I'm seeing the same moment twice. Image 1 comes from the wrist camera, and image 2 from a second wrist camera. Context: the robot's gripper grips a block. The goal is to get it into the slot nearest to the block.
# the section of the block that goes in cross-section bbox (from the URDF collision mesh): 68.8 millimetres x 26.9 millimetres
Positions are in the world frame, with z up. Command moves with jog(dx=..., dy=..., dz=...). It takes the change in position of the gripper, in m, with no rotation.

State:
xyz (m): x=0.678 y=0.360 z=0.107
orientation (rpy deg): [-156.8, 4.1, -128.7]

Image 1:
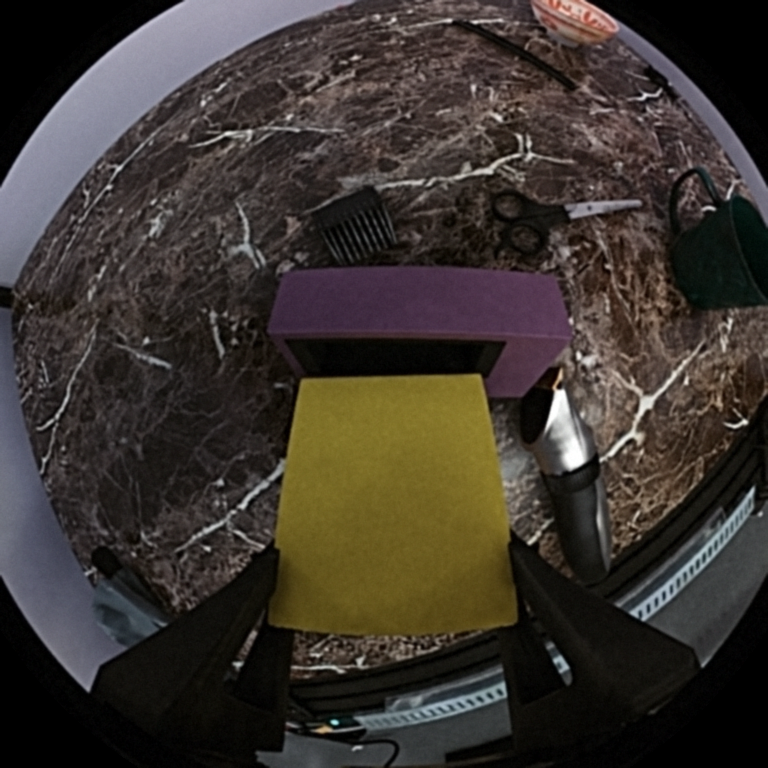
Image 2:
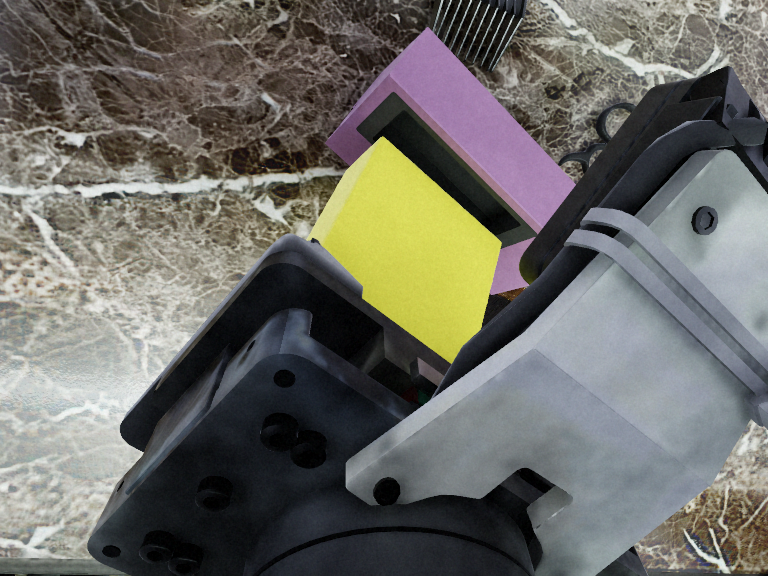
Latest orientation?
[-156.8, 4.1, -128.7]
